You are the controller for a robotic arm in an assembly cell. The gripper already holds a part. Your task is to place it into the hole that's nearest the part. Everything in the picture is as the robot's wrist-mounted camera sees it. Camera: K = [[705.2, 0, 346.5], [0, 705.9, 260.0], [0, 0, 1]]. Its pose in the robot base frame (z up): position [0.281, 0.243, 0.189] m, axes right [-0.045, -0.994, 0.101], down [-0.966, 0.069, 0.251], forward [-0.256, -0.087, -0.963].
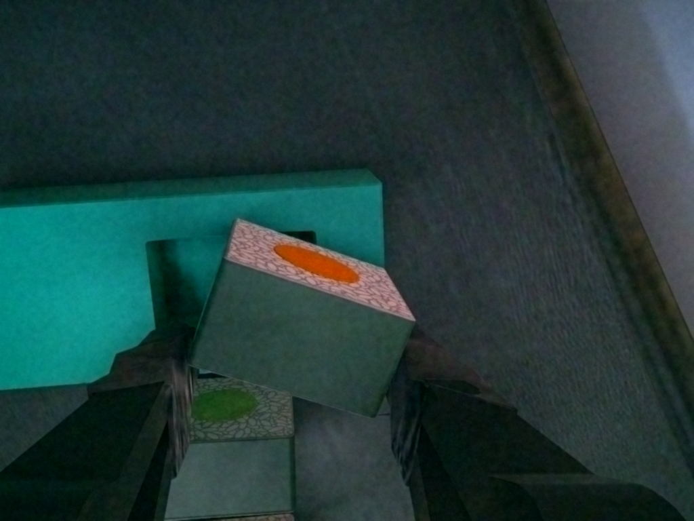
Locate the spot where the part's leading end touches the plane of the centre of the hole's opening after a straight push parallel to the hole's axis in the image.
[295, 278]
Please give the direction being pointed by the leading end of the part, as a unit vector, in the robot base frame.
[0.00, 0.01, -1.00]
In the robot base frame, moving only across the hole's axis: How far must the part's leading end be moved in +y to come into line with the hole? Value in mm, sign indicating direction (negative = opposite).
+14.2
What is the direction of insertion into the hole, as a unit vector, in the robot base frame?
[0.00, 0.00, -1.00]
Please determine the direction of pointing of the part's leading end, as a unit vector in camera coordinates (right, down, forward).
[-0.11, -0.25, 0.96]
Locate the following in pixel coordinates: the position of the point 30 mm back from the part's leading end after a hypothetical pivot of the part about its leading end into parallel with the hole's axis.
[301, 329]
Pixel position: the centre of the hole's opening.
[235, 284]
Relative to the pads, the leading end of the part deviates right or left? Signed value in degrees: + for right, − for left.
0
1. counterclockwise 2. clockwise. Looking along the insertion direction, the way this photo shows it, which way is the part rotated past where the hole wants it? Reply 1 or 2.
2
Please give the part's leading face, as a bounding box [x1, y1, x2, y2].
[205, 216, 385, 348]
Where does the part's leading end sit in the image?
[296, 284]
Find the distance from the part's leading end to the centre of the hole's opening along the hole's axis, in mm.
5.0 mm
